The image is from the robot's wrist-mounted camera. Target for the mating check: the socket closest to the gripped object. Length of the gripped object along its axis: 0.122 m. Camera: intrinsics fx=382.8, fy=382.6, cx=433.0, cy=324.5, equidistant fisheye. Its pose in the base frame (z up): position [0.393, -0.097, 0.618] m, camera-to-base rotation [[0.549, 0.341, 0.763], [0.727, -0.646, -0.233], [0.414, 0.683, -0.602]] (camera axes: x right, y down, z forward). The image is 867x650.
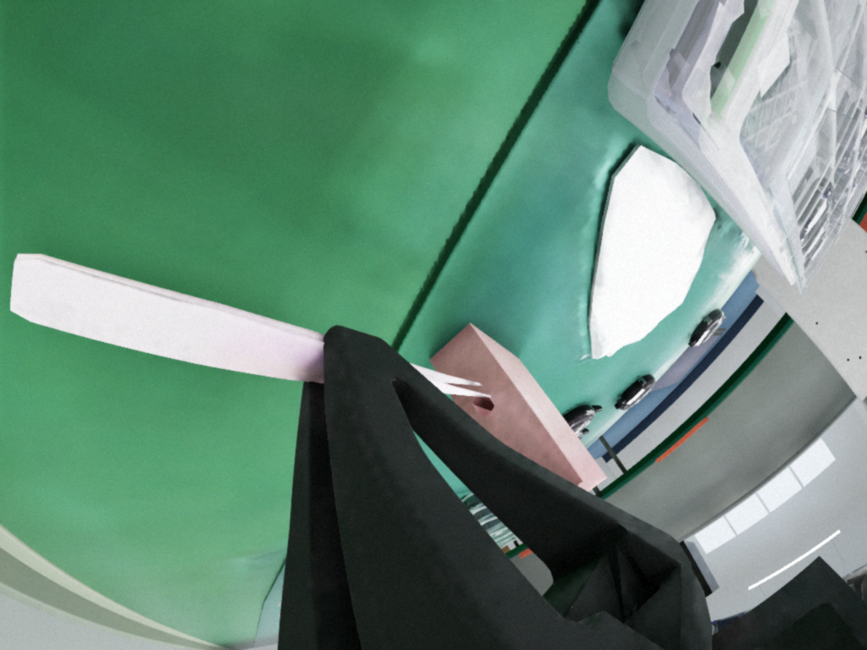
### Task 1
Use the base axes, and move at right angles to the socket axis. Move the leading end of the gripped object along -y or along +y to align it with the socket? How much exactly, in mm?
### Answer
-y, 4 mm
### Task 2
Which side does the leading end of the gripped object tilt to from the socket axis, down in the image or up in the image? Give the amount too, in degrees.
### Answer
up, 7 degrees
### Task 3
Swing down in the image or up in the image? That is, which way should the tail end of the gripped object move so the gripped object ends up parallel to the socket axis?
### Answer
up
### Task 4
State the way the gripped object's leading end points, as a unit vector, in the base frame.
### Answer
[0.99, 0.11, -0.07]
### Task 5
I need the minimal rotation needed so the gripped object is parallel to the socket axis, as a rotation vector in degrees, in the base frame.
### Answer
[0, -4, -6]
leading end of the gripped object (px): (485, 390)
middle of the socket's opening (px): (483, 404)
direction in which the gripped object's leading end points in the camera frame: [0.59, 0.22, 0.78]
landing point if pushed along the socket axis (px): (487, 391)
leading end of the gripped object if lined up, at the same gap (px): (481, 404)
